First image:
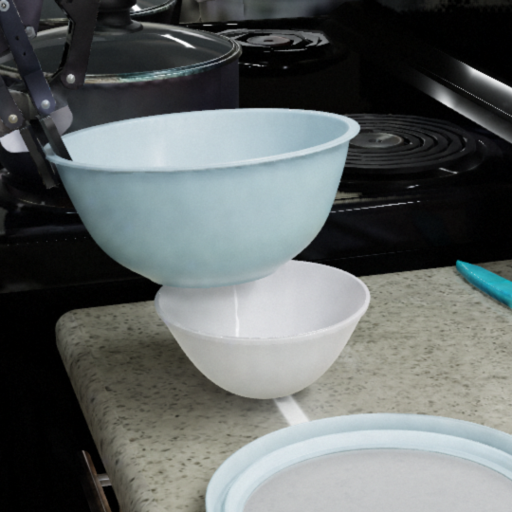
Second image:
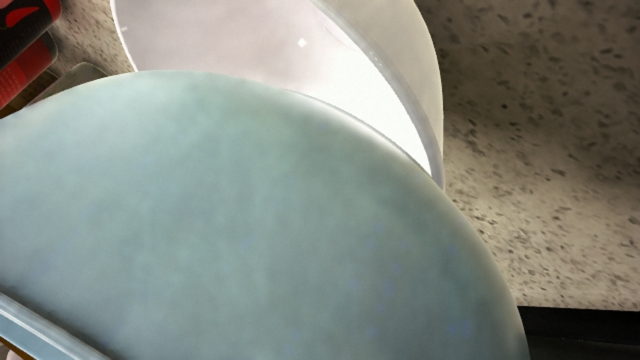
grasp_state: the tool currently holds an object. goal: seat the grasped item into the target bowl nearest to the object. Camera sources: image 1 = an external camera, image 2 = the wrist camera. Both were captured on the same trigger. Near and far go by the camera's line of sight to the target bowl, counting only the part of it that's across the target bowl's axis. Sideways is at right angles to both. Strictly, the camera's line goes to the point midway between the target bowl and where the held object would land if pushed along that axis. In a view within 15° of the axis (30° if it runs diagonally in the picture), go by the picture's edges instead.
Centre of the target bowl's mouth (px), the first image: (262, 298)
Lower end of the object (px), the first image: (214, 269)
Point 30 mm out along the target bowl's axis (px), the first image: (261, 250)
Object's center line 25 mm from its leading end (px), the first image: (210, 229)
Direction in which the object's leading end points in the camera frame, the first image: [0.06, 0.94, 0.32]
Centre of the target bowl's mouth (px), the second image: (264, 110)
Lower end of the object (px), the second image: (329, 182)
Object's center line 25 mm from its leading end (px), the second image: (287, 250)
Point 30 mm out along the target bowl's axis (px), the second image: (206, 176)
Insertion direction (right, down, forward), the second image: [0.56, -0.71, 0.42]
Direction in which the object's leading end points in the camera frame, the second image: [0.48, -0.77, 0.42]
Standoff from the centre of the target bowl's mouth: 12.4 mm
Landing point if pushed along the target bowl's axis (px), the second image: (352, 152)
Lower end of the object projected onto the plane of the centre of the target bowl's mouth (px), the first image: (215, 289)
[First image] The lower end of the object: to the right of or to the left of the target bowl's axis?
Left
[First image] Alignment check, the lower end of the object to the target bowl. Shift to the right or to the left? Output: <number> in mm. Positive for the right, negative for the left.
28.3
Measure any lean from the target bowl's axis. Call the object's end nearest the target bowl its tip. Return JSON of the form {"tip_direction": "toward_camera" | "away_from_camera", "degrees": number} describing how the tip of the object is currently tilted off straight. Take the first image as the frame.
{"tip_direction": "toward_camera", "degrees": 5}
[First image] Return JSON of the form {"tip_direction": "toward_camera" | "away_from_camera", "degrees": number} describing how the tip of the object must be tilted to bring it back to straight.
{"tip_direction": "away_from_camera", "degrees": 5}
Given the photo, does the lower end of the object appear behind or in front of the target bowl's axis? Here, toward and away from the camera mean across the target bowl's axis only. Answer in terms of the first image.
Behind
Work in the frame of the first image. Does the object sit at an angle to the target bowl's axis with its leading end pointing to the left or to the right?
Right
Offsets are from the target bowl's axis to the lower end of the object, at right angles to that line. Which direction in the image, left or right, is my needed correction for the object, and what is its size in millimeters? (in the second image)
Left, 29.6 mm
